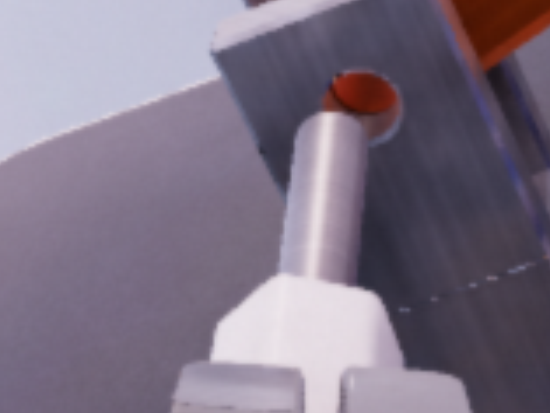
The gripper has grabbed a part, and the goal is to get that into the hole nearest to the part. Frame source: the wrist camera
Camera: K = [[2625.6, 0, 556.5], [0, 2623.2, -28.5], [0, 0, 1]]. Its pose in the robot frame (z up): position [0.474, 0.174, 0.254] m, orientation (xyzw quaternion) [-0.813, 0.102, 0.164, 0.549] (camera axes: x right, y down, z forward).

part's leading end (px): (332, 135)
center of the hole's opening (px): (361, 107)
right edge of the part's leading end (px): (368, 141)
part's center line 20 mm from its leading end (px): (317, 279)
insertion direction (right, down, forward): [0.01, -0.38, 0.93]
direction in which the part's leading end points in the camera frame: [-0.01, -0.50, 0.87]
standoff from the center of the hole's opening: 6 mm
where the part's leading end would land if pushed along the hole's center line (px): (339, 103)
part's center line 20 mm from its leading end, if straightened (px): (308, 250)

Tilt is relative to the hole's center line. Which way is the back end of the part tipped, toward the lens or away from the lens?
Away from the lens

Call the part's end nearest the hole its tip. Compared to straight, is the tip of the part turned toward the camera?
Yes

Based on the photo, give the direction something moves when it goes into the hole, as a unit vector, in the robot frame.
[0.00, 1.00, 0.00]

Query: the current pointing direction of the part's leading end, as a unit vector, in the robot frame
[0.02, 0.99, 0.13]

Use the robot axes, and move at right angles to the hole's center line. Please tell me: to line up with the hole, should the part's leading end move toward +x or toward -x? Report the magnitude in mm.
2 mm +x

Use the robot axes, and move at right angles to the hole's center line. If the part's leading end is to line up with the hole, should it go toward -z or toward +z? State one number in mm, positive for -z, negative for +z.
+1

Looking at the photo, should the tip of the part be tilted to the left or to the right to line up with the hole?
To the right.
